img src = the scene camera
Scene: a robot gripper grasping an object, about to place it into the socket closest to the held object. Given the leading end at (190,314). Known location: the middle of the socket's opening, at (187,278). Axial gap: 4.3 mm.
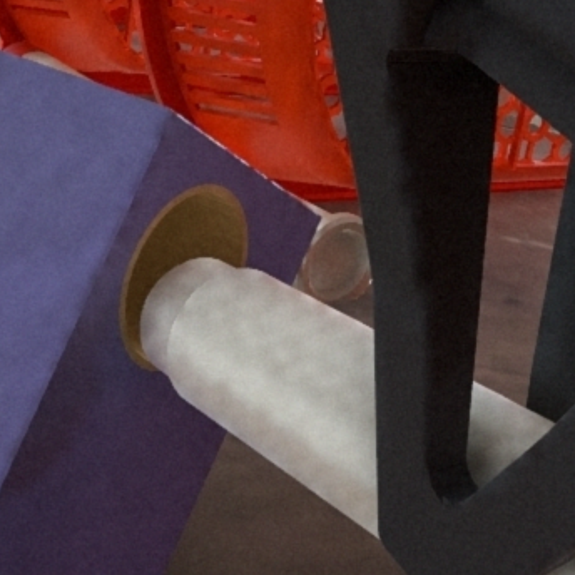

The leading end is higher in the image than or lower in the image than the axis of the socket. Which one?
Lower
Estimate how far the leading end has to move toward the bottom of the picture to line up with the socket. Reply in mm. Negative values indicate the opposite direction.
-4.9
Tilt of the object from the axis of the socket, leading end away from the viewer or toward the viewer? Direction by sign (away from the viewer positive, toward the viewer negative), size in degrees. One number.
+17.0
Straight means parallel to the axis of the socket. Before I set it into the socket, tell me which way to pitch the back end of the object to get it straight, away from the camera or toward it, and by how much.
Away from the camera by 17.0°
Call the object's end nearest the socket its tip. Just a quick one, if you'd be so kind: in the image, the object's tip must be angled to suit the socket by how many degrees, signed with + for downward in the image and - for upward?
+4.9°
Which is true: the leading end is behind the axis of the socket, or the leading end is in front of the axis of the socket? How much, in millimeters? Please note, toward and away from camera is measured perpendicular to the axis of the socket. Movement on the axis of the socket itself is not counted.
1.7 mm in front
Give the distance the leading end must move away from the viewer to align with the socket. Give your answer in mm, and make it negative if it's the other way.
+1.7
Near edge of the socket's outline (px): (137,256)
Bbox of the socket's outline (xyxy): [125, 192, 242, 363]
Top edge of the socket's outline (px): (223,196)
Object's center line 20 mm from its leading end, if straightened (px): (295,360)
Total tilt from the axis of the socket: 17.6°
